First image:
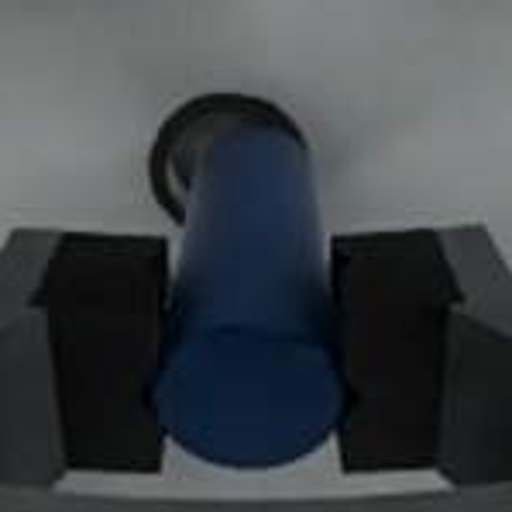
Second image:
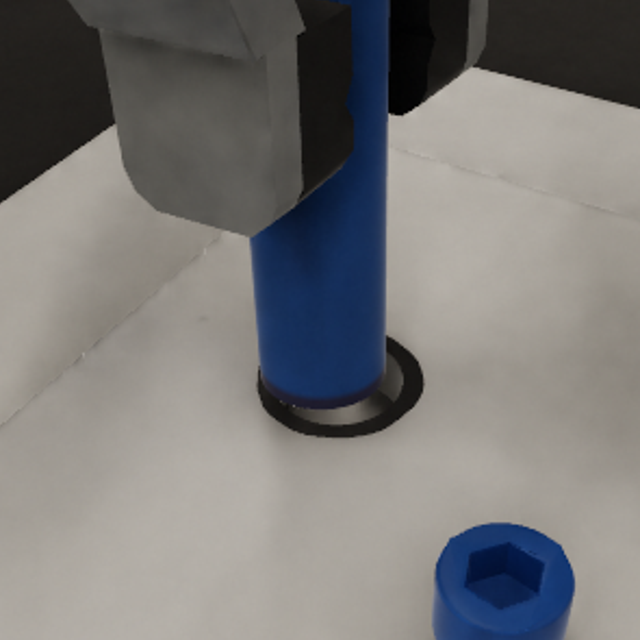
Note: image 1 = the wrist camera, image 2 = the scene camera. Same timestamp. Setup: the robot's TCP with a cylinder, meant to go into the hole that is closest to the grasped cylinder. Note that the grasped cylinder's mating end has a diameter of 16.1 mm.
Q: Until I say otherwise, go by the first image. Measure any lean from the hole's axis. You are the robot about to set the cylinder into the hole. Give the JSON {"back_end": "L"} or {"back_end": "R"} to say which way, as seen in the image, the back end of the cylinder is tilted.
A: {"back_end": "L"}
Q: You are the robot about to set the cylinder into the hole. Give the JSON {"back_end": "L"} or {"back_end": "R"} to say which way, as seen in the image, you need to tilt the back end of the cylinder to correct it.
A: {"back_end": "R"}
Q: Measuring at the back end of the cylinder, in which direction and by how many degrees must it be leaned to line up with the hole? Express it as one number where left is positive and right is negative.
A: -4°
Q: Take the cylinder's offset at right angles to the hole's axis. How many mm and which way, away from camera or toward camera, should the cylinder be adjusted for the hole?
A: 1 mm toward the camera.
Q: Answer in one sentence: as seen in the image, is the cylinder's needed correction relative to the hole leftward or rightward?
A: Its needed correction is leftward.
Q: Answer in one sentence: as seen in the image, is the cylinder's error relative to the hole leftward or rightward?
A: Its error is rightward.
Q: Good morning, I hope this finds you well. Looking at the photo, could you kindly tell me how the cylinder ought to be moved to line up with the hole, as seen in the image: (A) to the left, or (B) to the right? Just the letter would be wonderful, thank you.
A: A
